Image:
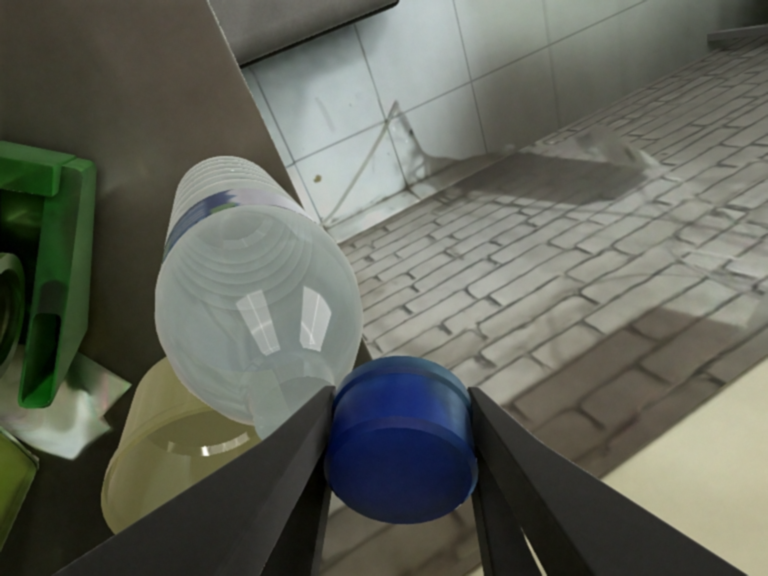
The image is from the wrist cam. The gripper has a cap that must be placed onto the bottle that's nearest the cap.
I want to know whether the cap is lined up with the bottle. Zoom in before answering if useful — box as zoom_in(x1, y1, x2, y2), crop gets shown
zoom_in(210, 180, 530, 500)
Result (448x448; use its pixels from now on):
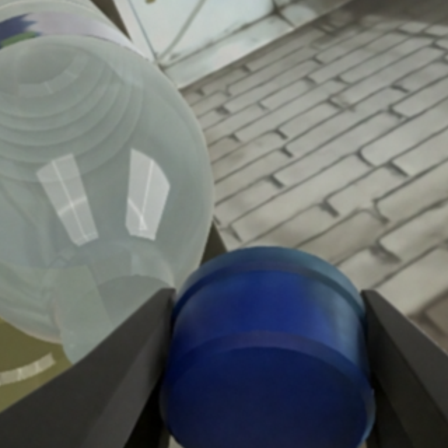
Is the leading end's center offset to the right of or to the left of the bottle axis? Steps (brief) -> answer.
Leading end at (268, 324), bottle at (125, 327)
Gap along the axis ≈ 24.0 mm
Pushed straight on, it lands at (223, 256)
Its miss has a component of 119.1 px to the right
Scale that way ≈ 4.77 px/mm
Offset = 119.1 / 4.77 = 25.0 mm
So: right
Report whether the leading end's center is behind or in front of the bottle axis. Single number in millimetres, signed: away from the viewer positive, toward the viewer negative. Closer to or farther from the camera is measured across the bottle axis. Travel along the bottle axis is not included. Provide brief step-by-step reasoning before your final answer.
Leading end at (268, 324), bottle at (125, 327)
Gap along the axis ≈ 24.0 mm
Pushed straight on, it lands at (223, 256)
Its miss has a component of 18.1 px toward the viewer
Scale that way ≈ 3.67 px/mm
Offset = 18.1 / 3.67 = 4.9 mm
So: -4.9
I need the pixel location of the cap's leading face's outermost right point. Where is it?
(364, 305)
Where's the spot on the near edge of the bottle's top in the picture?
(100, 283)
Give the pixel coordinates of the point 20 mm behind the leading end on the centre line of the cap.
(265, 419)
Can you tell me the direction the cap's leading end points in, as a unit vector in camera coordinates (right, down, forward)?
[0.06, -0.46, 0.88]
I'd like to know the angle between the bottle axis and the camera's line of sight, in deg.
40 degrees
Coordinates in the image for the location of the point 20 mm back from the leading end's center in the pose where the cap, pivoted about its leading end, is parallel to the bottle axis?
(322, 405)
